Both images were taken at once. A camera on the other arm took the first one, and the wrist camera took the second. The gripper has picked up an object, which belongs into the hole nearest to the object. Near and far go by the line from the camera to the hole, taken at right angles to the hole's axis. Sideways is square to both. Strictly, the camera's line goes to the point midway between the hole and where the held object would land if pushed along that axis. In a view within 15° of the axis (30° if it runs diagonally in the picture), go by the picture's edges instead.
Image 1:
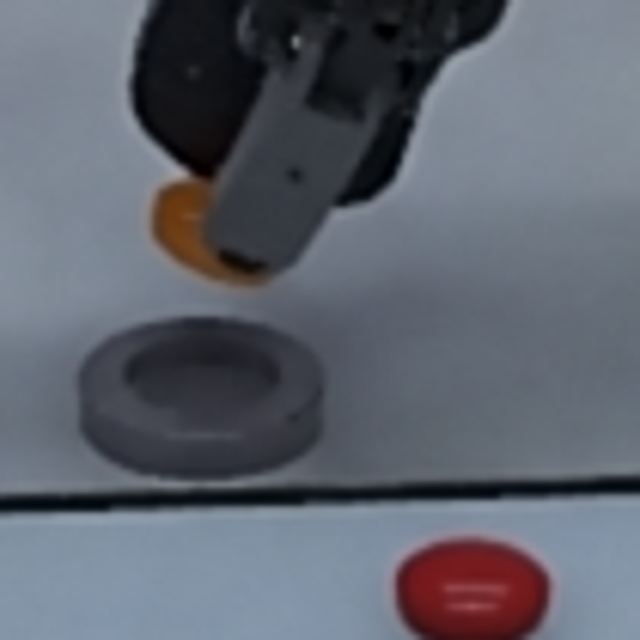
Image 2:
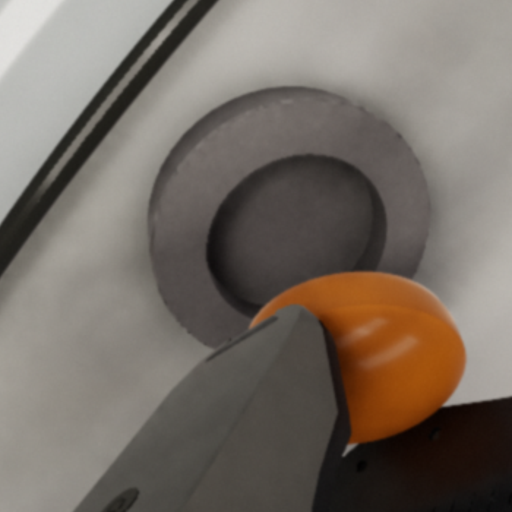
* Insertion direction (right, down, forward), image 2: [-0.25, -0.34, 0.91]
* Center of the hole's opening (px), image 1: (201, 374)
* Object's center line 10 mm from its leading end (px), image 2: (356, 405)
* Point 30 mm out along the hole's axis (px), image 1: (203, 241)
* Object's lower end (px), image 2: (348, 345)
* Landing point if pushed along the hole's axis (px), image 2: (291, 253)
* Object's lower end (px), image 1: (214, 249)
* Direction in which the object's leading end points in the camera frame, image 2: [-0.01, -0.57, 0.82]
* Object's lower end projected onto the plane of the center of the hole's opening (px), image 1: (212, 374)

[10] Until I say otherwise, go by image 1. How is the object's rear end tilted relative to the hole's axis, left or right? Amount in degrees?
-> 20° right

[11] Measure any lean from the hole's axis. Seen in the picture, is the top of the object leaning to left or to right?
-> right
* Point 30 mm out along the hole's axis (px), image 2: (365, 340)
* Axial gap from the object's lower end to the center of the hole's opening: 28.5 mm
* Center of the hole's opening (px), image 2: (300, 245)
